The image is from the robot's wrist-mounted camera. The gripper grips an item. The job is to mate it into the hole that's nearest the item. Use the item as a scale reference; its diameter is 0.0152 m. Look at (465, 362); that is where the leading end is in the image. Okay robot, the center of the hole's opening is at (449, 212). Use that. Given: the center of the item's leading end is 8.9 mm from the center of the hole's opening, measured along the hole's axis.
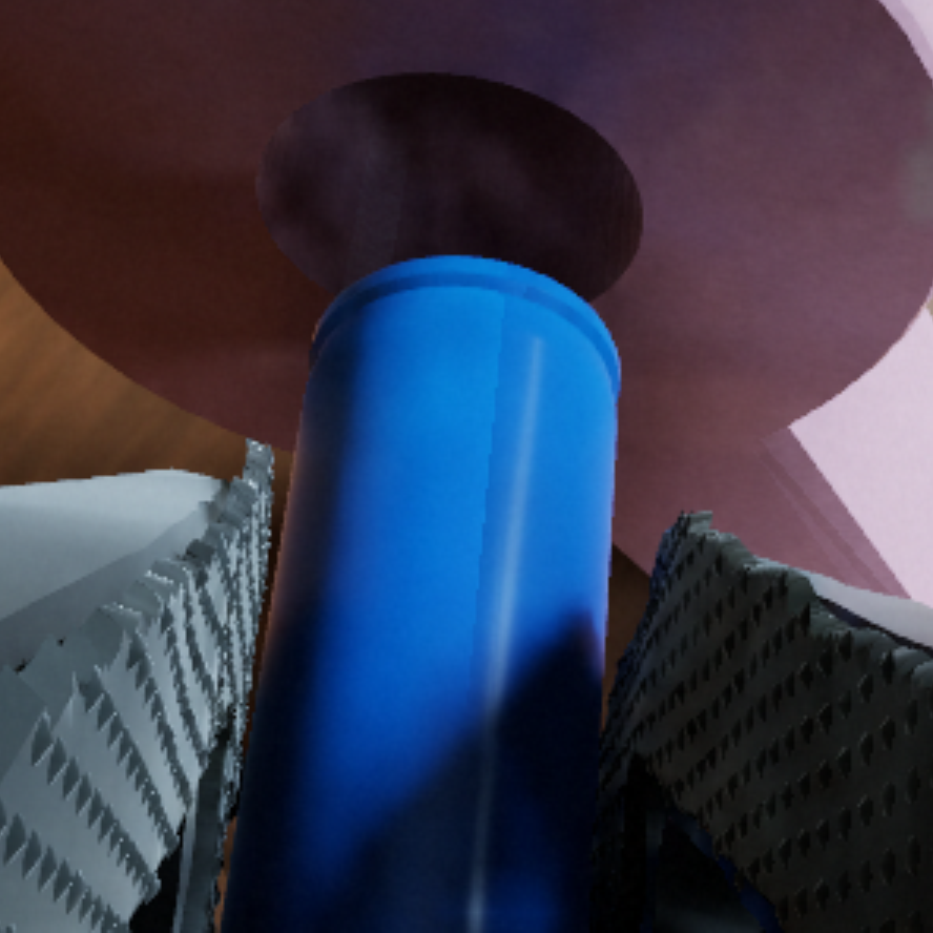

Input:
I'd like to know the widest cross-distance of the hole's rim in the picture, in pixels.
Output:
388 px
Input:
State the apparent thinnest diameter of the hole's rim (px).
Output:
253 px
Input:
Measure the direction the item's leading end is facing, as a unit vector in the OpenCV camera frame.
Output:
[0.04, -0.74, 0.68]
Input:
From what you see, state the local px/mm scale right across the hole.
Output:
19.4
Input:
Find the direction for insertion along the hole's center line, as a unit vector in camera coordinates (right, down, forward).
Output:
[0.07, -0.79, 0.61]
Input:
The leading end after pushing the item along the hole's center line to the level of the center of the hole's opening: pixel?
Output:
(483, 226)
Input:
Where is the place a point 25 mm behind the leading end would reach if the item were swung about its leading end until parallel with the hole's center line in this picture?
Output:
(402, 847)
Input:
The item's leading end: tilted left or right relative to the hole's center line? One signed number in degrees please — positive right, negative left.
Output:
-1
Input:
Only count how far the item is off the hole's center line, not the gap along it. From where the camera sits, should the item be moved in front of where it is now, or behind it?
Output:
in front
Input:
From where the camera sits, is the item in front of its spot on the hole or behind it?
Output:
behind
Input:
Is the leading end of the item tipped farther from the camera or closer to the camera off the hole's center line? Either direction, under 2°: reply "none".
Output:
Farther
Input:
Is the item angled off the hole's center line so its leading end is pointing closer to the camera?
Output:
No
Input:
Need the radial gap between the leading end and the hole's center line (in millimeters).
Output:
2.0 mm
